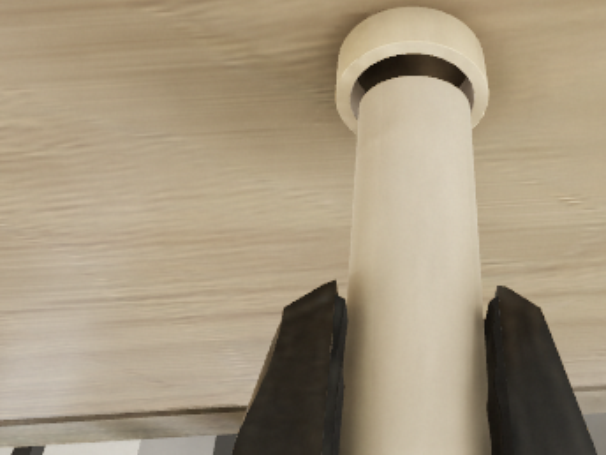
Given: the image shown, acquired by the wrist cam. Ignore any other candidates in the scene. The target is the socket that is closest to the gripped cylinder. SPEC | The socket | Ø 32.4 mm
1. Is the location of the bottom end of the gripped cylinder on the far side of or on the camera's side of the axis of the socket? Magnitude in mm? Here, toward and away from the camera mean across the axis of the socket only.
0 mm
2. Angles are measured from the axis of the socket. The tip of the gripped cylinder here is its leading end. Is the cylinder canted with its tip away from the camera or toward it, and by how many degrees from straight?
Tip toward the camera, 8°
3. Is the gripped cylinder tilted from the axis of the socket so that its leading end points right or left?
right
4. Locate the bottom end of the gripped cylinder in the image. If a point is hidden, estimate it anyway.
(414, 110)
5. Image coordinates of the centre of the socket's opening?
(412, 101)
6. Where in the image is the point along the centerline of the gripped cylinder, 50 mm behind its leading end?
(414, 295)
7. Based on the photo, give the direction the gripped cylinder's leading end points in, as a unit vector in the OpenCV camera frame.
[-0.01, -0.80, 0.60]
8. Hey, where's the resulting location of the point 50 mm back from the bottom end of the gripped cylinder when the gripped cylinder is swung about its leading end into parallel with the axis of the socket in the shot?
(420, 281)
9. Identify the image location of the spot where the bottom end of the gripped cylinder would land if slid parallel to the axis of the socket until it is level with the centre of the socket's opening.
(414, 101)
